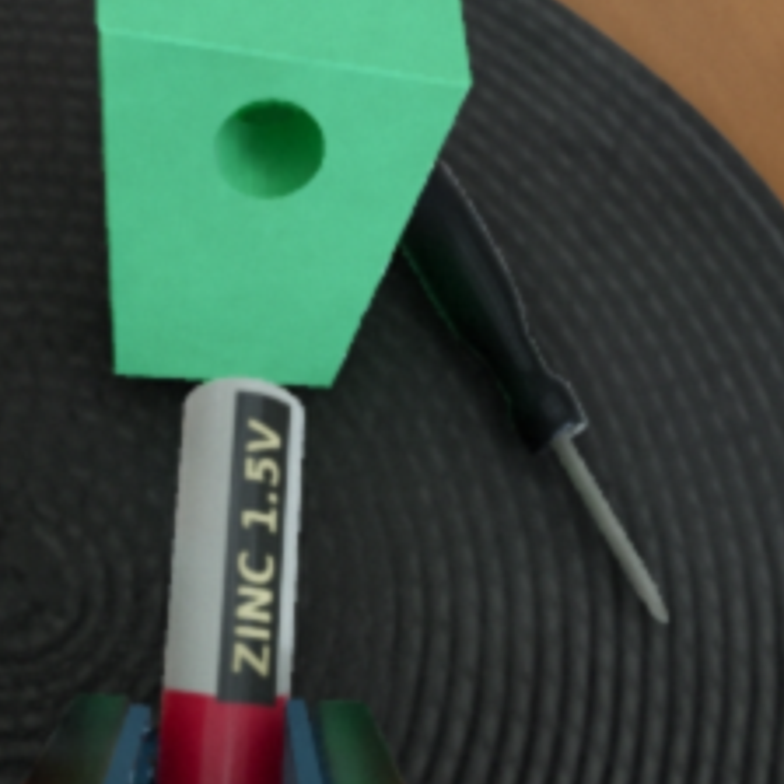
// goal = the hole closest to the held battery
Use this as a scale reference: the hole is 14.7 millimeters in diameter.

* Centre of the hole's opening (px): (269, 152)
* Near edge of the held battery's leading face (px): (240, 370)

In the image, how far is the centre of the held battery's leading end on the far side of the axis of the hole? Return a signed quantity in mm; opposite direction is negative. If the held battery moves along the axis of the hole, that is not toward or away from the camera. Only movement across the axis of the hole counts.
-2.7

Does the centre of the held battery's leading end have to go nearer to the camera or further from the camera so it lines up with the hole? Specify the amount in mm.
Further, 2.7 mm
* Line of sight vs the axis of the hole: 44°

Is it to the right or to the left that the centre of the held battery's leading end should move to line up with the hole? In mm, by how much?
Right, 5.1 mm

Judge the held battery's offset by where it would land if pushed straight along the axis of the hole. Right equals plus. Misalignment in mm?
-5.1 mm

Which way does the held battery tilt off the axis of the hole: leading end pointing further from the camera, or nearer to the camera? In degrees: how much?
Nearer, 2°

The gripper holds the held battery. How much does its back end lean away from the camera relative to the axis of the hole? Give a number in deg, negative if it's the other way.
2
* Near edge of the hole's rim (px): (267, 98)
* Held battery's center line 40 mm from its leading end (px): (223, 741)
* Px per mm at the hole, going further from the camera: 6.7

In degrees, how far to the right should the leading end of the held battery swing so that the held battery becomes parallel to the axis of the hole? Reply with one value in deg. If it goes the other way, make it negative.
-7
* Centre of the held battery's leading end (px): (244, 403)
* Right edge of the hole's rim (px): (325, 149)
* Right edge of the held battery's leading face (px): (304, 405)
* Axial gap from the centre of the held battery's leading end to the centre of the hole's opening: 37.7 mm
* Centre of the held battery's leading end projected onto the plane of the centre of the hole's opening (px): (229, 136)
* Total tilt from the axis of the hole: 7°
